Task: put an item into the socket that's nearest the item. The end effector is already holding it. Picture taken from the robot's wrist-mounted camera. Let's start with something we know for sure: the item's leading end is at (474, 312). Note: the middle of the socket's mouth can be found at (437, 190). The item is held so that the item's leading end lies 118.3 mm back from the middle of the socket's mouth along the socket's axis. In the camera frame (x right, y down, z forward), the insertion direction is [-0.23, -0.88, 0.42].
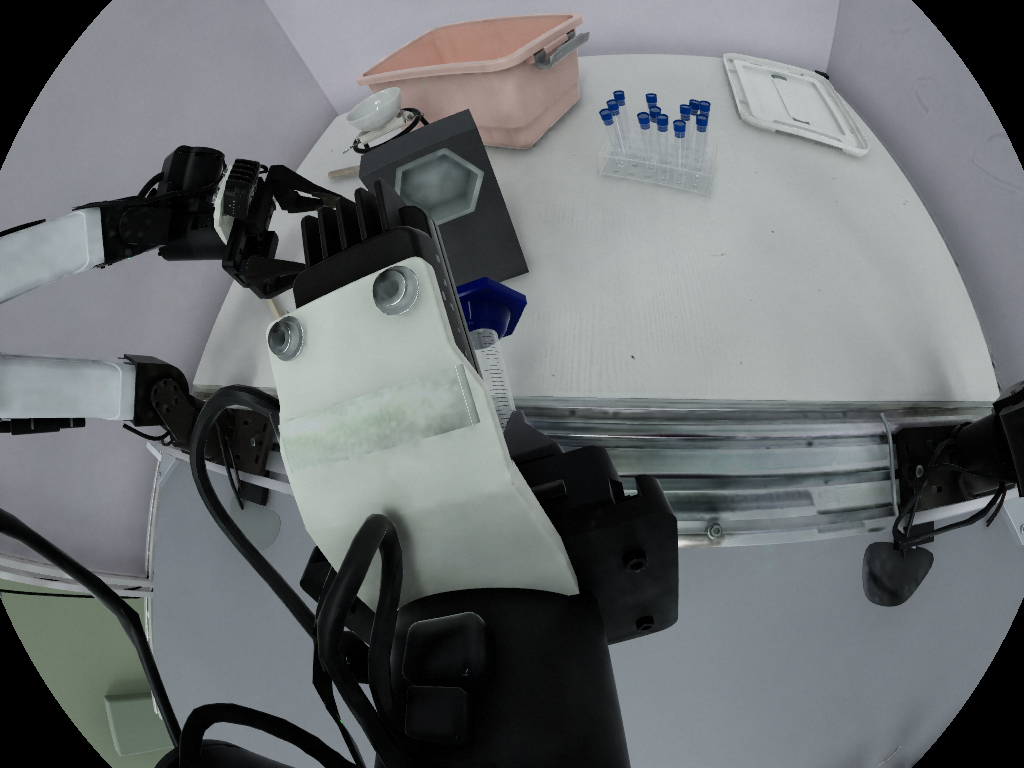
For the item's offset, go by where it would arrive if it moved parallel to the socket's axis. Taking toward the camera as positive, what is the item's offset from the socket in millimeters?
-2.8 mm
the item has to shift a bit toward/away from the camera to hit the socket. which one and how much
toward, 2.8 mm
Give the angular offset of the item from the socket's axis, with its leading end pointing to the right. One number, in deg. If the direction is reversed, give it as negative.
1
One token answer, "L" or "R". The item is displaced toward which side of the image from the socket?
R
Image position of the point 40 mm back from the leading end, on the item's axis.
(487, 377)
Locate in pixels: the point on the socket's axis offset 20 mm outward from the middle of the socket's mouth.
(440, 205)
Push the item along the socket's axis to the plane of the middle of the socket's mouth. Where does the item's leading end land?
(446, 191)
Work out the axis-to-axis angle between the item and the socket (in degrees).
2°
